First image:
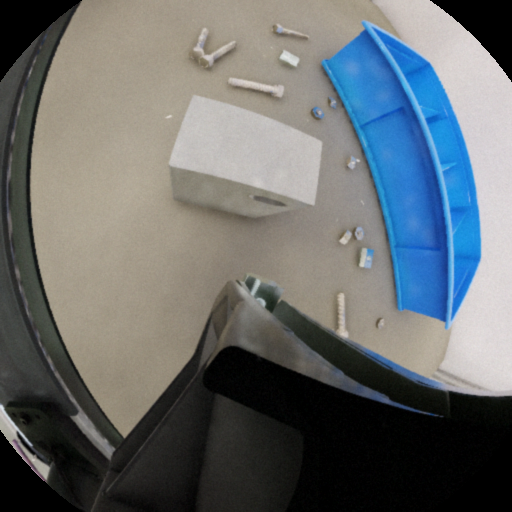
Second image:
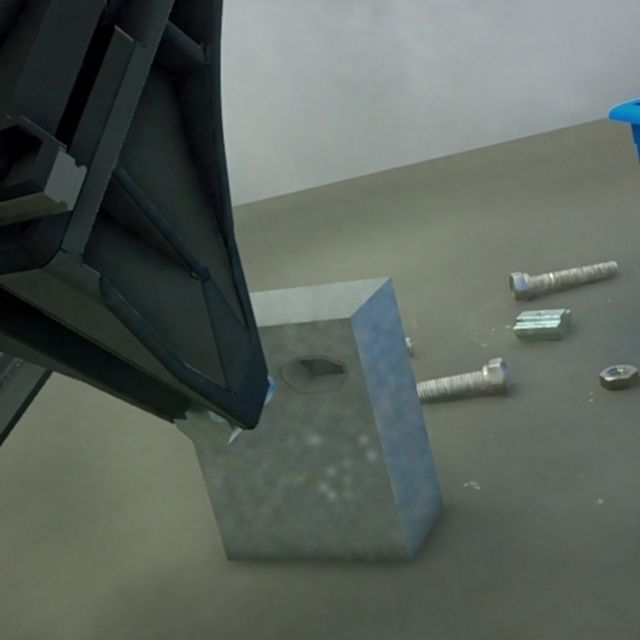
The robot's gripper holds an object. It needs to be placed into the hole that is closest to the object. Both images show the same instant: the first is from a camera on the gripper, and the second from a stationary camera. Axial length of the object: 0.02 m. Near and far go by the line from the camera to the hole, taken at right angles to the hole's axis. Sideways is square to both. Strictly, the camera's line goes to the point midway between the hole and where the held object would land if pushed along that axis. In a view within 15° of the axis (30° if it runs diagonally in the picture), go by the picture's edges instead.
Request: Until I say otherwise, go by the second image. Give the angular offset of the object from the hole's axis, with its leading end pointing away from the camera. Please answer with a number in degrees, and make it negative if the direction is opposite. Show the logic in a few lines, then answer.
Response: If it were straight, the object would be seen about 36° from end-on
It's seen about 52° from end-on
Its rear end leans 52 - 36 = 16° further from the camera, so its leading end points nearer to the camera
Answer: -16
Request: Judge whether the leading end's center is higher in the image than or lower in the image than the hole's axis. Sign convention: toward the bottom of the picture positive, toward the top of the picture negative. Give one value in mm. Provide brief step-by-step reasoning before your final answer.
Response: Leading end at [247, 383], hole at [313, 374]
Gap along the axis ≈ 35.9 mm
Pushed straight in, it lands at [302, 331]
Its miss has a component of 38.2 px toward the top of the picture
Scale that way ≈ 3.54 px/mm
Offset = 38.2 / 3.54 = 10.8 mm
Answer: -10.8
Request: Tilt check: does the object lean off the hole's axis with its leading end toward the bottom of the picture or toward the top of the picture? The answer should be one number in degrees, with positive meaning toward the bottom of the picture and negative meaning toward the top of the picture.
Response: -2
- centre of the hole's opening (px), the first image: [268, 201]
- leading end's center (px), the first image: [265, 280]
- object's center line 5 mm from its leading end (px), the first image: [259, 290]
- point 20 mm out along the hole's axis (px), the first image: [260, 241]
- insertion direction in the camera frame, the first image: [0.19, -0.98, -0.02]
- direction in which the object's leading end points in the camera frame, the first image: [0.43, -0.90, -0.12]
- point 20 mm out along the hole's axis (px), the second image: [285, 403]
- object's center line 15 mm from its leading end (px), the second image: [214, 417]
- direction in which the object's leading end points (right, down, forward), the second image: [0.51, -0.53, 0.68]
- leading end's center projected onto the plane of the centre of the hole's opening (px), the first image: [280, 196]
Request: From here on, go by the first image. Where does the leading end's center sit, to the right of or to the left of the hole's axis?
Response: right
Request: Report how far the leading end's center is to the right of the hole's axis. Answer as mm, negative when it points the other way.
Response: 5.2
